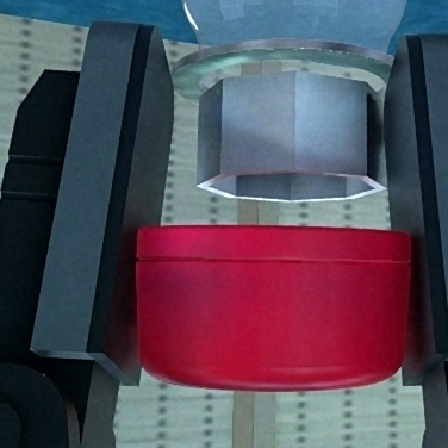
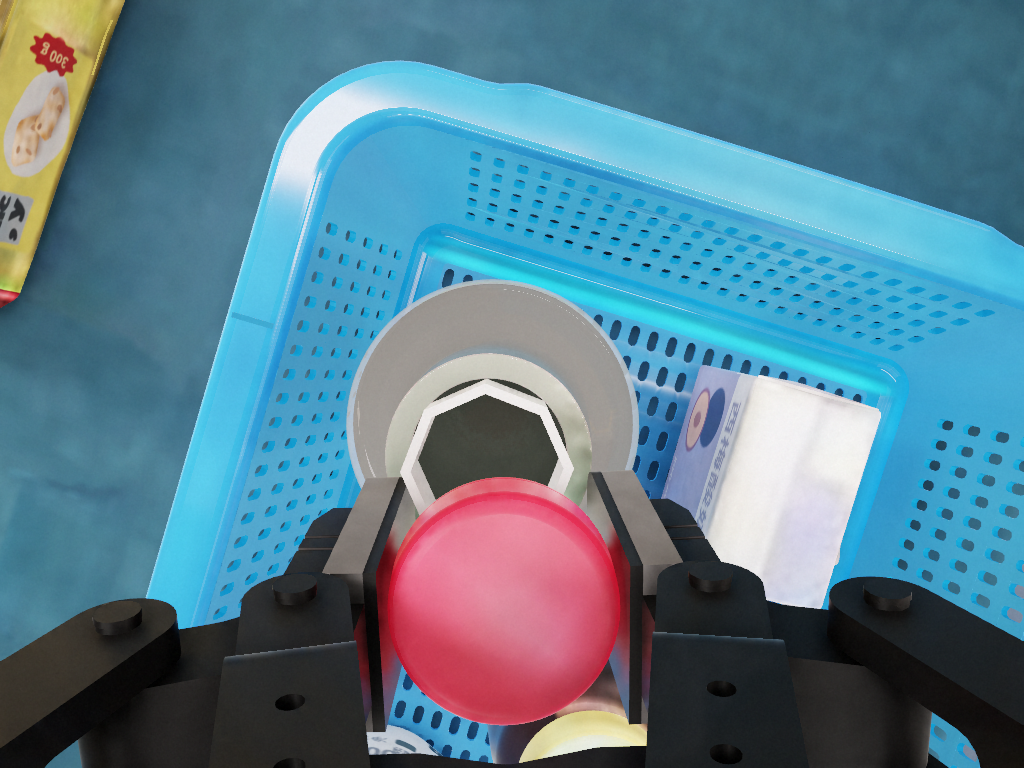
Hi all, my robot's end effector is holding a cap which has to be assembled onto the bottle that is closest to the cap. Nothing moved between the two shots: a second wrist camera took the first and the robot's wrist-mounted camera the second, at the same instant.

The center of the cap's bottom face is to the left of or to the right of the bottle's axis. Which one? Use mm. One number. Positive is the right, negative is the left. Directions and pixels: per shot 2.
+2.4
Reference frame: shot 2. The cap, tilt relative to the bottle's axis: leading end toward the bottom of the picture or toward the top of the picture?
down
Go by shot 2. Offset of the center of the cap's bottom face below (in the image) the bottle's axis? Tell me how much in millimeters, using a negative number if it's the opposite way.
+15.2
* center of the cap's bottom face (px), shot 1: (276, 232)
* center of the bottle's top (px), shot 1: (292, 187)
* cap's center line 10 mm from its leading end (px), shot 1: (274, 321)
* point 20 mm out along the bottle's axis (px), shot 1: (291, 340)
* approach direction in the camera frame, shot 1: [0.00, -0.98, 0.18]
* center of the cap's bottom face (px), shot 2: (503, 586)
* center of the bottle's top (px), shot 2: (486, 470)
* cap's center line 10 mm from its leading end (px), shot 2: (503, 602)
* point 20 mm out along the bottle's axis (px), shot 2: (483, 493)
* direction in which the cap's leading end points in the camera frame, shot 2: [-0.02, 0.01, 1.00]
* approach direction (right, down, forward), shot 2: [0.00, -0.06, 1.00]
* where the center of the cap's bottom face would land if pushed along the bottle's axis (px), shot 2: (503, 572)
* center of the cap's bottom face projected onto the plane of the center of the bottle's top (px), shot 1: (277, 164)
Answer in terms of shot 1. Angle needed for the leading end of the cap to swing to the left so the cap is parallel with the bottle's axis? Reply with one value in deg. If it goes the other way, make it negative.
+1
